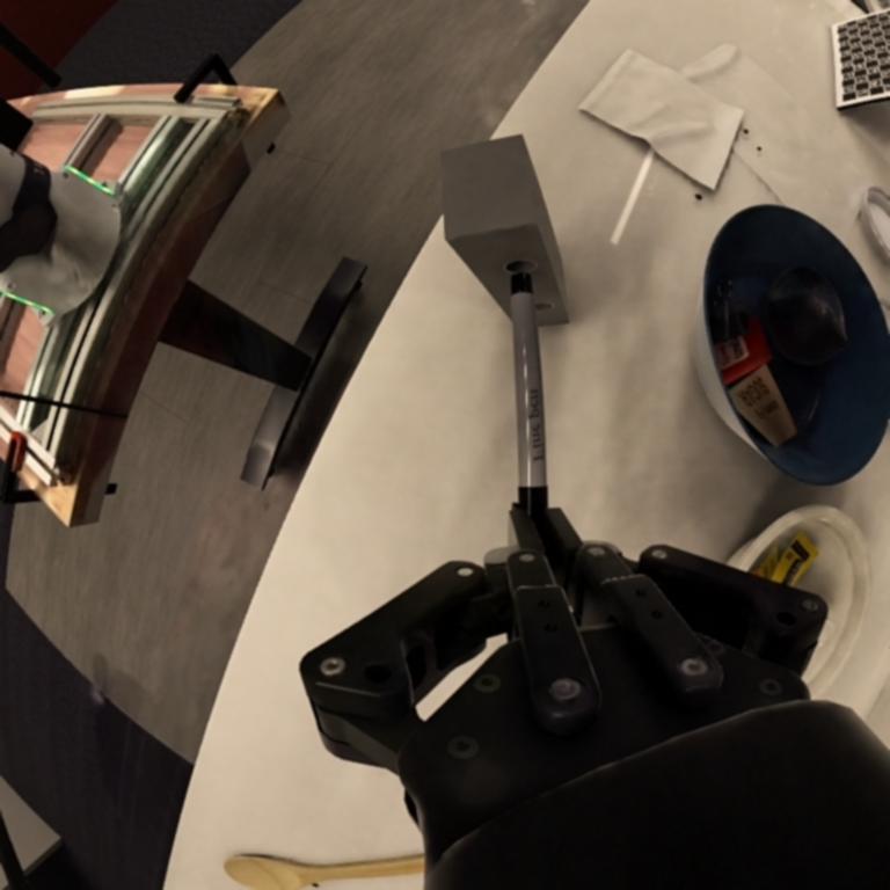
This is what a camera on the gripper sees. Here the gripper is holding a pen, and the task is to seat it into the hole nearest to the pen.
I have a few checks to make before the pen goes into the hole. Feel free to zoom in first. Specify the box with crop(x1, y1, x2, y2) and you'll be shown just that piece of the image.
crop(450, 230, 600, 380)
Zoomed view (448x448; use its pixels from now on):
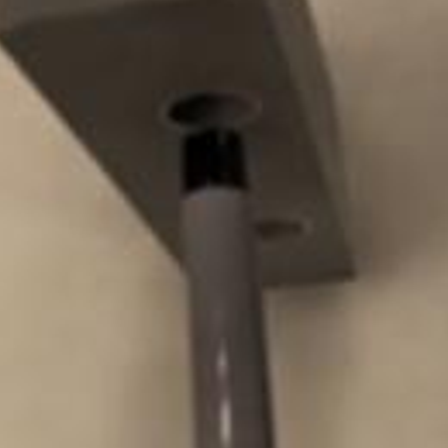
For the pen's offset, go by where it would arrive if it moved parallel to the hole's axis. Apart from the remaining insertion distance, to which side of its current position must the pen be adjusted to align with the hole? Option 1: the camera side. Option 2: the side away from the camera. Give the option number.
1
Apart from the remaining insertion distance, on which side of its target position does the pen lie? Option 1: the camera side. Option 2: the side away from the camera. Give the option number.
2
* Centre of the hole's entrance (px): (211, 110)
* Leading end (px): (212, 137)
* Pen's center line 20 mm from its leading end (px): (223, 271)
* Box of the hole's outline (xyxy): [166, 91, 256, 128]
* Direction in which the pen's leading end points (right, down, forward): [-0.03, -1.00, 0.03]
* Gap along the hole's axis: 3.2 mm
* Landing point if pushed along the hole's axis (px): (210, 117)
